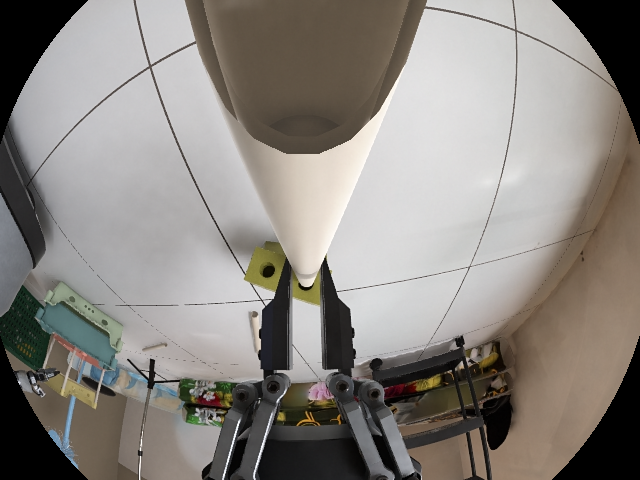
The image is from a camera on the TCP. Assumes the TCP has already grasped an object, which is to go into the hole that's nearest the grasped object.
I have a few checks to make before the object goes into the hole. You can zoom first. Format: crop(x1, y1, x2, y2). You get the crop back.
crop(260, 240, 360, 340)
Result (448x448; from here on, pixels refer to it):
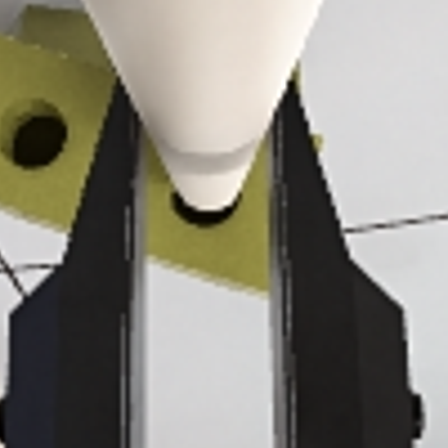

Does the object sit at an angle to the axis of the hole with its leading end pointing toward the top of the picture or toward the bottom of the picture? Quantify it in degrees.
Up, 4°

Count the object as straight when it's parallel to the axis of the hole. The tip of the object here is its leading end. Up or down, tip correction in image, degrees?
Down 4°

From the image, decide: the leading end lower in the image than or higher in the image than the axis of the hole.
Higher

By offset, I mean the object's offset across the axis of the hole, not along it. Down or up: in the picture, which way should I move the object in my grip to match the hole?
down
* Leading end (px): (208, 177)
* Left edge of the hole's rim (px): (167, 189)
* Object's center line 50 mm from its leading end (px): (208, 157)
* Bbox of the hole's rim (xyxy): [167, 154, 241, 226]
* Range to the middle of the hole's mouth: 24.6 cm

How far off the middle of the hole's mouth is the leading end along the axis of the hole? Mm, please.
Hard to tell when looking along the axis: about 0 to 23 mm. A look from the side would help.
